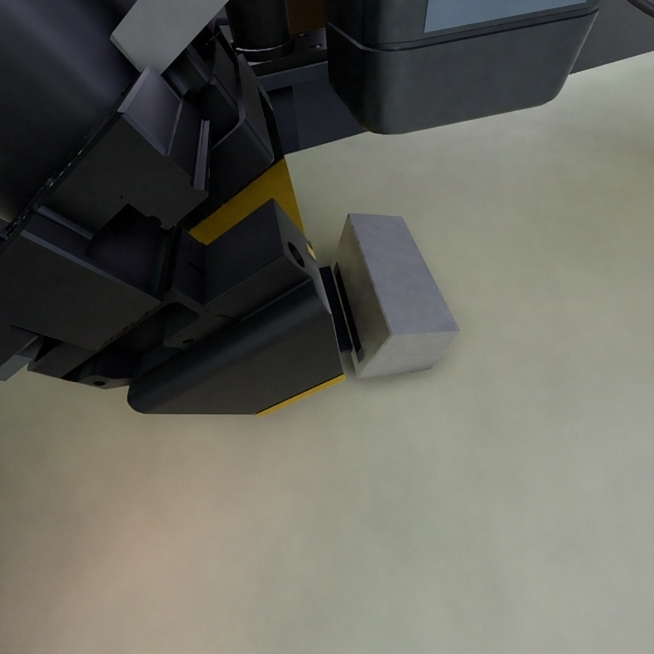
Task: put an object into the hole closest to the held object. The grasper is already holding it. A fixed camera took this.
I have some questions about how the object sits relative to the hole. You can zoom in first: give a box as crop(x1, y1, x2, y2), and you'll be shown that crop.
crop(270, 220, 410, 360)
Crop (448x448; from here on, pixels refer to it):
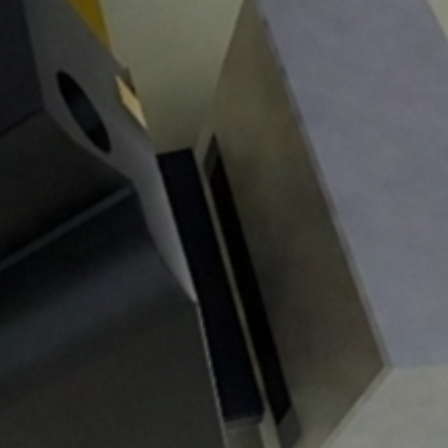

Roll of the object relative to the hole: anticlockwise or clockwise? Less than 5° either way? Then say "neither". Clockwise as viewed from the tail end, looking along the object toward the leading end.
clockwise

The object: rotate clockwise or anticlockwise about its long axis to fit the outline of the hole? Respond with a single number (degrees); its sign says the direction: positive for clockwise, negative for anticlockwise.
-7

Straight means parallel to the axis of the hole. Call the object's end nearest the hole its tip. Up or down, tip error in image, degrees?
Up 10°

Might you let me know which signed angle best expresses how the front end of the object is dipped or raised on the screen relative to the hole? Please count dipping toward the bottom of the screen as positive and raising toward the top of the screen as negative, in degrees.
-10°

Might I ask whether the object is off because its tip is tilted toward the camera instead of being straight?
Yes

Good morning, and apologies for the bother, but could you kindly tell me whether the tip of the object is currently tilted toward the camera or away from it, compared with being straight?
Toward

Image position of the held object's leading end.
(227, 278)

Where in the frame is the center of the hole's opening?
(246, 281)

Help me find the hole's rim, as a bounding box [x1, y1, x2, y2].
[209, 153, 292, 427]

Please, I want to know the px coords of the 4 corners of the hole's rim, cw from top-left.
(219, 153), (292, 405), (277, 427), (209, 181)

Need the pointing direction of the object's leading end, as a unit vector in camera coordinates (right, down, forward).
[0.98, -0.21, 0.06]

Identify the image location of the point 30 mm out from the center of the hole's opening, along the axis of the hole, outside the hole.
(56, 287)

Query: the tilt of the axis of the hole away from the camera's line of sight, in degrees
69

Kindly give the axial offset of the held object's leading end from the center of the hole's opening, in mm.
3

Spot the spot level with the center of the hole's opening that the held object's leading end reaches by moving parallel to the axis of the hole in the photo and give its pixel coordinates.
(244, 277)
